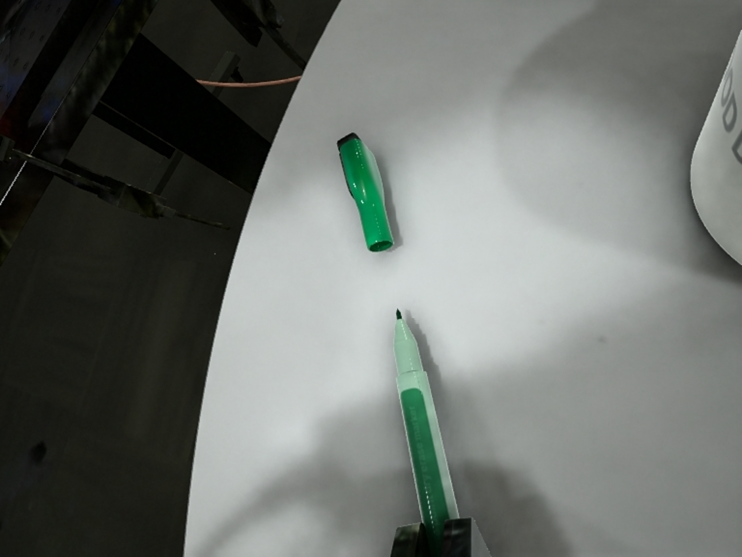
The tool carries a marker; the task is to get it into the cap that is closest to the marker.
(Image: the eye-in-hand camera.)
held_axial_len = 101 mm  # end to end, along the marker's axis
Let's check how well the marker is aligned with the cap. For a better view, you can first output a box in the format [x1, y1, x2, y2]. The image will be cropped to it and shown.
[340, 230, 520, 410]
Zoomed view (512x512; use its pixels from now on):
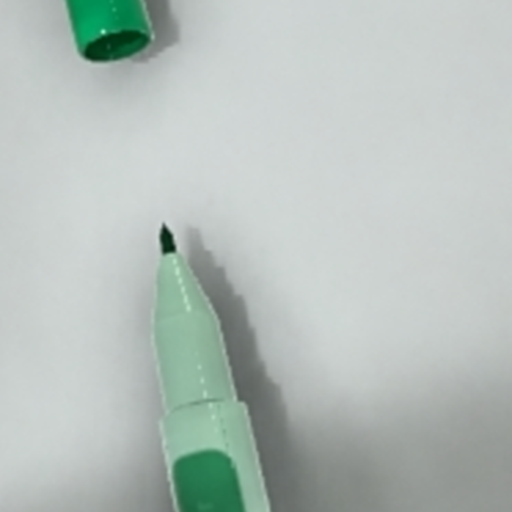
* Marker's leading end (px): [163, 221]
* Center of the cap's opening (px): [115, 46]
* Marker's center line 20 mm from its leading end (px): [194, 372]
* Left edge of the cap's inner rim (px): [83, 54]
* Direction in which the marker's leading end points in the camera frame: [-0.15, -0.86, 0.49]
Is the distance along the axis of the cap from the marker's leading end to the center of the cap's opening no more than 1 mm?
No
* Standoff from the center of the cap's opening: 24.9 mm
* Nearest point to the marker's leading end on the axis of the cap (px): [161, 220]
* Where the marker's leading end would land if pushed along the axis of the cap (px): [117, 48]
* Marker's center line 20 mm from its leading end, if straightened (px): [203, 376]
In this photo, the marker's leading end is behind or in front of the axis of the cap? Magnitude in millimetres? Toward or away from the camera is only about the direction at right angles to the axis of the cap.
0.7 mm behind
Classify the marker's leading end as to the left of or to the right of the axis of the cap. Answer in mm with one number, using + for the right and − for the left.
0.2
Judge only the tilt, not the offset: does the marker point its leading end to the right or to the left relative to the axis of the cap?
Right
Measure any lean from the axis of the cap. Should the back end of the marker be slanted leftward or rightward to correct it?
It should be slanted rightward.
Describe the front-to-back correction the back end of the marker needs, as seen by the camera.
Leaning away from the camera
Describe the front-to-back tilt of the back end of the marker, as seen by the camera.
Leaning toward the camera
